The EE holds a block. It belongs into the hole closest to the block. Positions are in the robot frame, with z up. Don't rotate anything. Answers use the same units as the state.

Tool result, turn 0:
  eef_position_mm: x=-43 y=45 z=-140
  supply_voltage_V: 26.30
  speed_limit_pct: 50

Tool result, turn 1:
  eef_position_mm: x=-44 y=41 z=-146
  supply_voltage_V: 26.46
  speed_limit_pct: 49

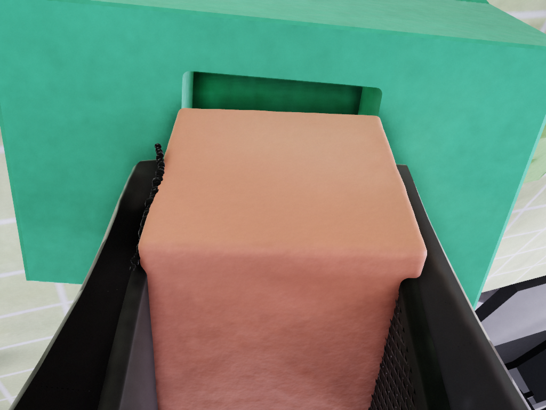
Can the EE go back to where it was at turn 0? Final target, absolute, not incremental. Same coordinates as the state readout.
x=-43 y=45 z=-140
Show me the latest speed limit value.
49%
